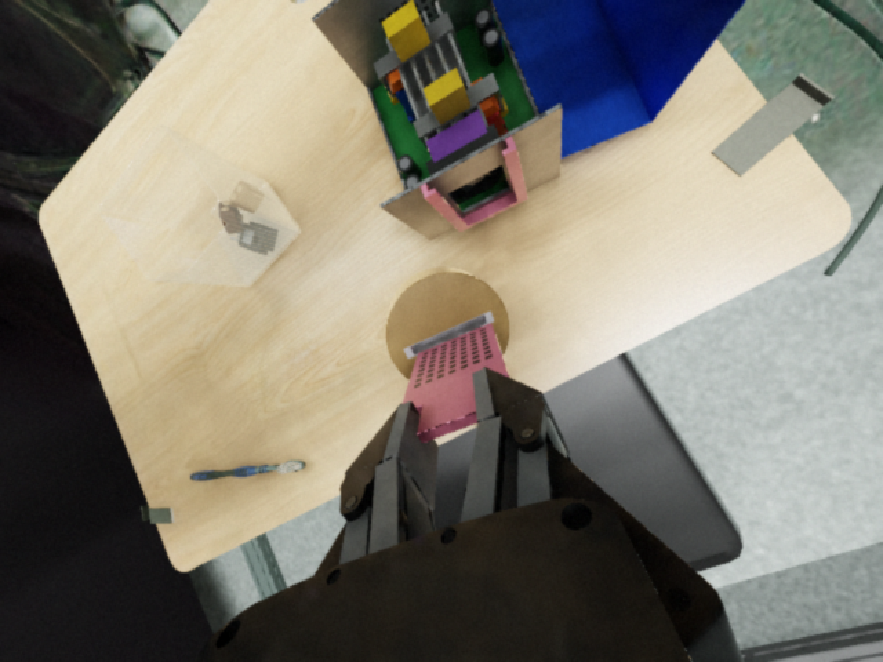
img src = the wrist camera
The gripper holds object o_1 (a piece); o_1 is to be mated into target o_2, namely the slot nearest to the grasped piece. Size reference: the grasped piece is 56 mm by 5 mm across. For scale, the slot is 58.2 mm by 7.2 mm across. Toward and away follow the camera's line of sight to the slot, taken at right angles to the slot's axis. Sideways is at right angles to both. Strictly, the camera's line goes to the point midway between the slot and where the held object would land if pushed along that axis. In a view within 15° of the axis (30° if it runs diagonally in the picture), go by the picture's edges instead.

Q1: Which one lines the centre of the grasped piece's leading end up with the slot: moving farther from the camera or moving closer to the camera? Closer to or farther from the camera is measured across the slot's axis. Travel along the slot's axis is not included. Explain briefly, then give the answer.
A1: Leading end at (455, 340), slot at (449, 335)
Gap along the axis ≈ 7.2 mm
Pushed straight in, it lands at (453, 337)
Its miss has a component of 3.9 px farther from the camera
Scale that way ≈ 1.31 px/mm
Offset = 3.9 / 1.31 = 3.0 mm
Final answer: Closer
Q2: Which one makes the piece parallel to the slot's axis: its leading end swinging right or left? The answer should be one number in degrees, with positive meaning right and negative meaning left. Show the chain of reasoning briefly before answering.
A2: Leading end at (455, 340)
50 mm back along its center line: (454, 368)
If it were straight, that would be at (469, 366)
The difference has a component of 13.8 px left
At about 1.76 px/mm, that's 13.8 / 1.76 = 7.8 mm
Its back end leans asin(7.8 / 50) = 9° that way, so its leading end points right
Final answer: -9
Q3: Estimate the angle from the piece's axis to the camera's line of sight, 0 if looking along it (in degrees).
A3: 19
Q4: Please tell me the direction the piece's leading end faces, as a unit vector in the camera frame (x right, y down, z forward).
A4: [0.05, -0.29, 0.95]
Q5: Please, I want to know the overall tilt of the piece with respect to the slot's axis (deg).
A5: 10
